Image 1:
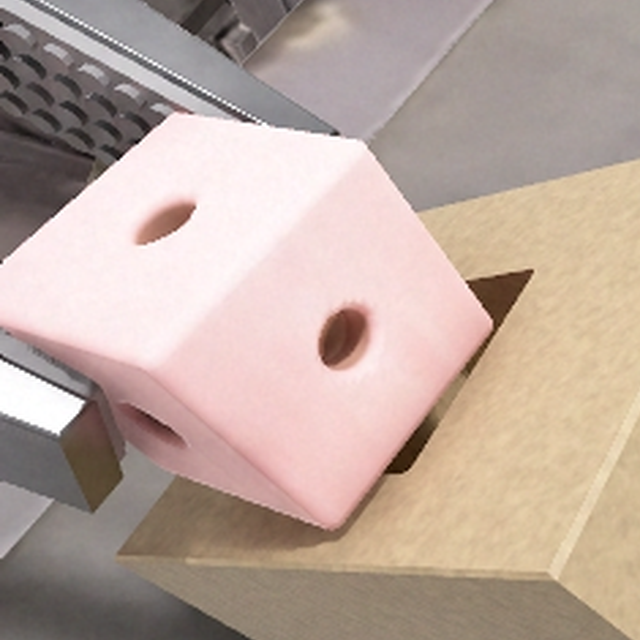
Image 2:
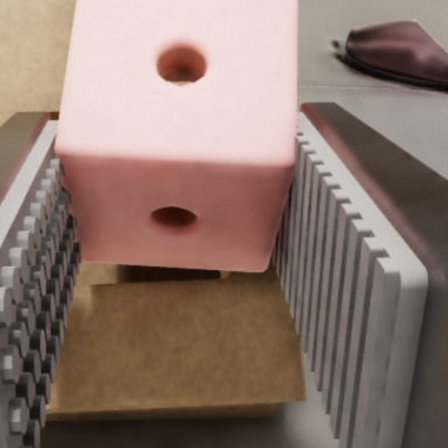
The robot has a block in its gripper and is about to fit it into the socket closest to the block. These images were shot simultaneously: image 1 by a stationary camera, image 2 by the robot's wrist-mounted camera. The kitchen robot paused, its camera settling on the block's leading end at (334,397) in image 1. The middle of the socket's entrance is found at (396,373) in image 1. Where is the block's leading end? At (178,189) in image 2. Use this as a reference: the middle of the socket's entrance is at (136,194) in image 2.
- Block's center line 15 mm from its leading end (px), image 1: (253,314)
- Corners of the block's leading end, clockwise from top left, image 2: (98,111), (270,120), (266,275), (79,264)
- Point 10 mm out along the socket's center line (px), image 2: (134,175)
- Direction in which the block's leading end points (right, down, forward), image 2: [0.01, 0.36, 0.93]
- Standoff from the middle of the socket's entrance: 4 mm
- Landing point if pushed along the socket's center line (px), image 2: (177,197)
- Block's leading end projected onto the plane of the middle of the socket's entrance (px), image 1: (361,419)

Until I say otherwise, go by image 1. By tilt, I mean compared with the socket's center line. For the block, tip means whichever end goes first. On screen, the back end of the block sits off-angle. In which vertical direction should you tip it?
Down

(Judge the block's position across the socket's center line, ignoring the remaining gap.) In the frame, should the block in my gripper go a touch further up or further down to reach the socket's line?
up

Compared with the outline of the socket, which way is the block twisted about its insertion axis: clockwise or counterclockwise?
It's twisted clockwise.

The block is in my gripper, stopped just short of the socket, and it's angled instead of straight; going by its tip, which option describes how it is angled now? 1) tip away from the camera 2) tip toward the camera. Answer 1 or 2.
1

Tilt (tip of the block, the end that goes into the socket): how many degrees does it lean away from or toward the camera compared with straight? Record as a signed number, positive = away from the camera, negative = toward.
15°

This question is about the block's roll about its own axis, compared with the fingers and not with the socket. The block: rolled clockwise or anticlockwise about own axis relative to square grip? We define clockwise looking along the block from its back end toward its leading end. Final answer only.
Clockwise
